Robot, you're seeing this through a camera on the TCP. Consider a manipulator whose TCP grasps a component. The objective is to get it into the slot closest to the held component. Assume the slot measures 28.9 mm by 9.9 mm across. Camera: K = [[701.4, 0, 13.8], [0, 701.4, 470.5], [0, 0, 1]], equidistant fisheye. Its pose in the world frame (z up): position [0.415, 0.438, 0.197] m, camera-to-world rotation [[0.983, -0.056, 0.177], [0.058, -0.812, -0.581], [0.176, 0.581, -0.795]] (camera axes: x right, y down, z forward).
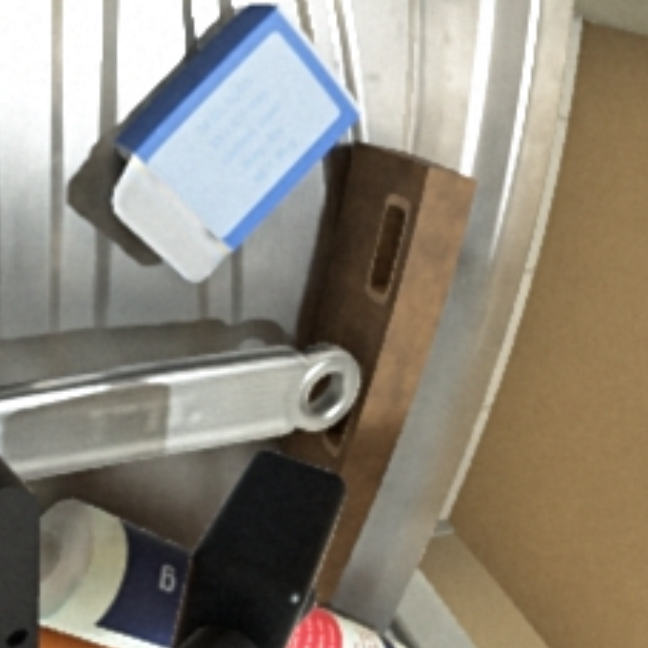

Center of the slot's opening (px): (342, 407)
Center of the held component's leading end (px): (352, 382)
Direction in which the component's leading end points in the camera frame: [0.97, -0.17, 0.19]
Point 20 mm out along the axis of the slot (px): (295, 408)
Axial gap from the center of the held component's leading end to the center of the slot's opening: 1.9 mm
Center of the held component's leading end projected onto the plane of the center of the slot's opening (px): (357, 382)
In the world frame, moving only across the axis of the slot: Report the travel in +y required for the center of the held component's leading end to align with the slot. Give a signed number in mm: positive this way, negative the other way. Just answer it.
-11.8
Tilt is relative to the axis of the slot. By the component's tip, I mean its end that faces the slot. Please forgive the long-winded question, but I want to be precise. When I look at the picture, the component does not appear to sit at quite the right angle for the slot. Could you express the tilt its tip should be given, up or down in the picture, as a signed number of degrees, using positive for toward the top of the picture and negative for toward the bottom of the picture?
-7°
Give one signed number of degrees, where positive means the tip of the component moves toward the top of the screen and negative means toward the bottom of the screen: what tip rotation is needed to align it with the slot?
-7
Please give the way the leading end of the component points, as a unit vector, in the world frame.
[0.99, 0.08, -0.08]
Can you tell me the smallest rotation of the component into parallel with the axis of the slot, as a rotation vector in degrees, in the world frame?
[0, -5, -5]
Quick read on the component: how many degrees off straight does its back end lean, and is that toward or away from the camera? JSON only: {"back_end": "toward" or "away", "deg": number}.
{"back_end": "toward", "deg": 2}
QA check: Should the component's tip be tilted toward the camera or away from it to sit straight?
The tip should be tilted 2° toward the camera.
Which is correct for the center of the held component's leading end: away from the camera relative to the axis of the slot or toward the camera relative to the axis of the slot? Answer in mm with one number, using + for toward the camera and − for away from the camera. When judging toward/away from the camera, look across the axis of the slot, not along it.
8.7
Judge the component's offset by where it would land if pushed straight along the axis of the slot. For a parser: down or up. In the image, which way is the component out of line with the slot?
up
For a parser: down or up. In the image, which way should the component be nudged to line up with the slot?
down
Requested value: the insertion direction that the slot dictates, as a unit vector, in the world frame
[1.00, 0.00, 0.00]
